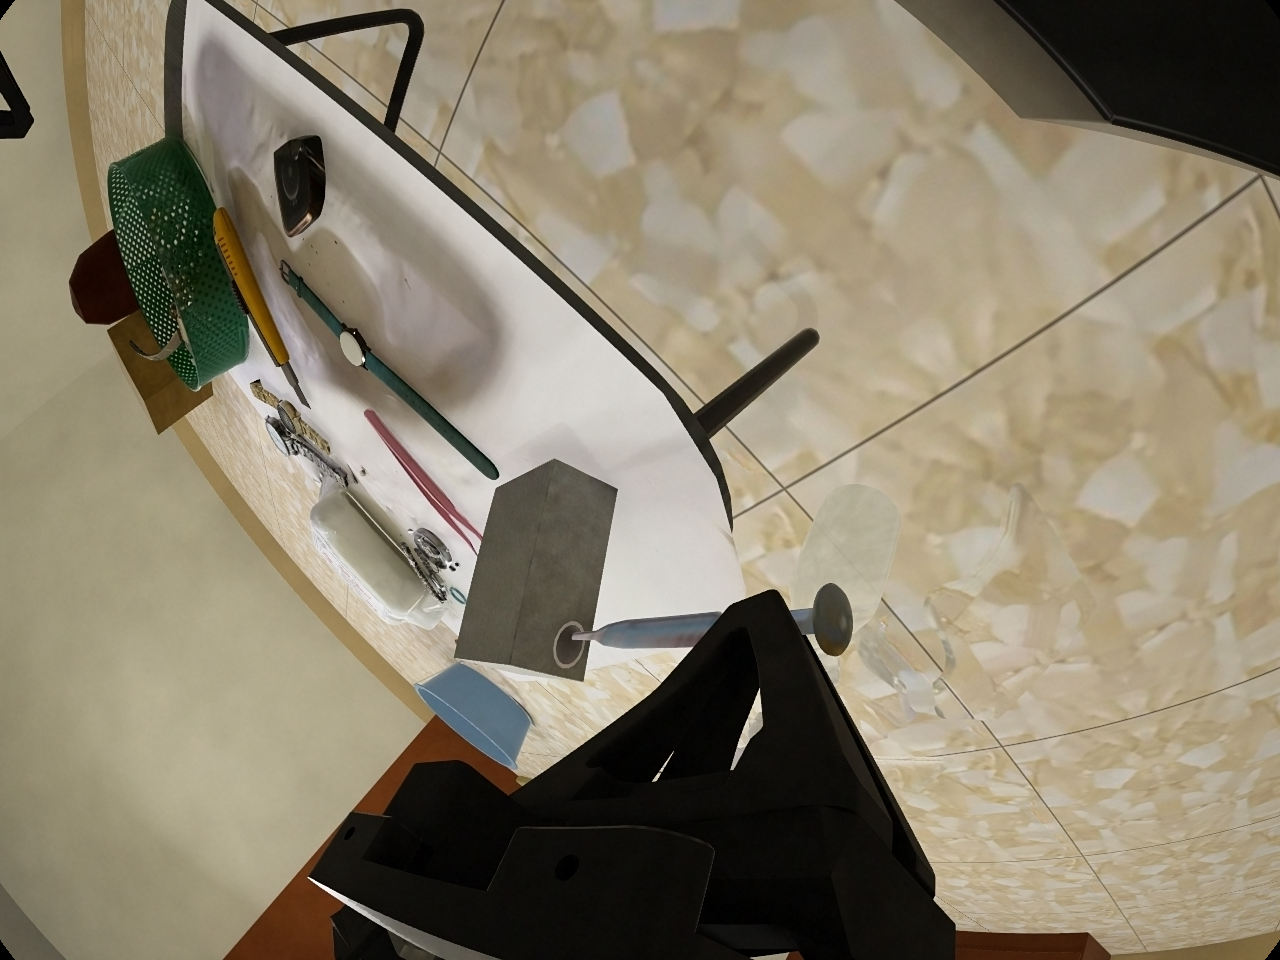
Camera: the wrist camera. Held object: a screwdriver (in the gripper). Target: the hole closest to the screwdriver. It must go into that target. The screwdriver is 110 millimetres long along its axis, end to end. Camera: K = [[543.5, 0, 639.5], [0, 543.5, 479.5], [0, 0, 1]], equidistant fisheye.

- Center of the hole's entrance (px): (569,644)
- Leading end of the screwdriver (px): (573,636)
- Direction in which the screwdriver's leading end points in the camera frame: [-0.63, 0.24, 0.74]
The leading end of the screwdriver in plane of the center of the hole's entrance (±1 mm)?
Yes
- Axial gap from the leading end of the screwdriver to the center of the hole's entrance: 0.2 mm
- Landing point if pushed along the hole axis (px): (572,636)
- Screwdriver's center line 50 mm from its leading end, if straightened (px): (665,634)
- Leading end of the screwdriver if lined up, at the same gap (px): (569,644)
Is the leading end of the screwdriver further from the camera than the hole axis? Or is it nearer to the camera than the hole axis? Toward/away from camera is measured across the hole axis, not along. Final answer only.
Further
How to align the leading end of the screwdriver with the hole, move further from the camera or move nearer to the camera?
Nearer
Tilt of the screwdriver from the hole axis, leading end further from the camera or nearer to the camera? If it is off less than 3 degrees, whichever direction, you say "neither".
neither
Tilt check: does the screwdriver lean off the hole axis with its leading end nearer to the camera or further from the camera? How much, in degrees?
Further, 1.2 degrees
